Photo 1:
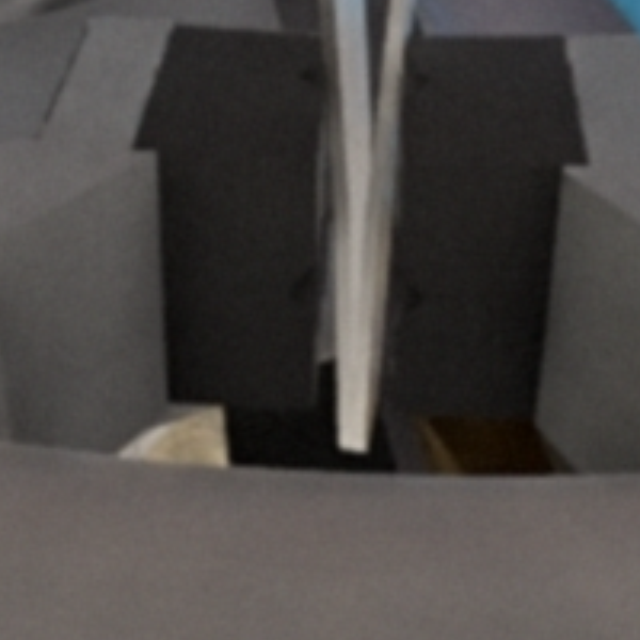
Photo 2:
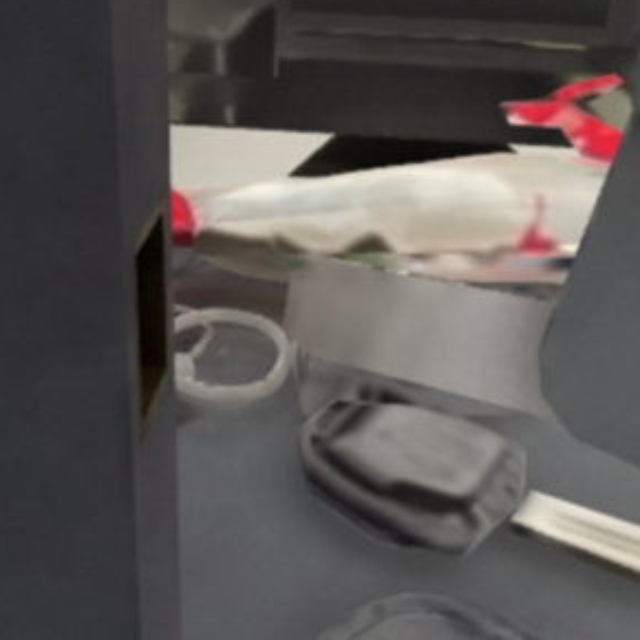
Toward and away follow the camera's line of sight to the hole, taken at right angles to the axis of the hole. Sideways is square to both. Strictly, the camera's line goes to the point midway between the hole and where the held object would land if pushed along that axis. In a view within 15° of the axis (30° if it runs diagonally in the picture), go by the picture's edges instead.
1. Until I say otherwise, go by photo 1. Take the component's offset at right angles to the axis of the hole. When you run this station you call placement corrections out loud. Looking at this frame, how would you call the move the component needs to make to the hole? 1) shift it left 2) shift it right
2

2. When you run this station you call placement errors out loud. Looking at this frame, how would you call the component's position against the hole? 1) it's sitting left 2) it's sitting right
1

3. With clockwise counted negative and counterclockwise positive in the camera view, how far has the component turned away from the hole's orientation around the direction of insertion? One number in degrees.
-21°

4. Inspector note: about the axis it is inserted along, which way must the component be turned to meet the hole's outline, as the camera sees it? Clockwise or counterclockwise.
counterclockwise

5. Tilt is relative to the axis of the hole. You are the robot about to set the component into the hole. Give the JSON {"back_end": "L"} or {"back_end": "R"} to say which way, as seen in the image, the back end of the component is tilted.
{"back_end": "R"}

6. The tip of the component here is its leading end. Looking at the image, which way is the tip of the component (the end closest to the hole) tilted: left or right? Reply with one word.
left

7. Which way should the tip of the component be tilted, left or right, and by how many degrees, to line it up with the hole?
Right, 21 degrees

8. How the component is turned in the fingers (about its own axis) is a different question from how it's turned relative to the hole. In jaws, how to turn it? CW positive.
-7°
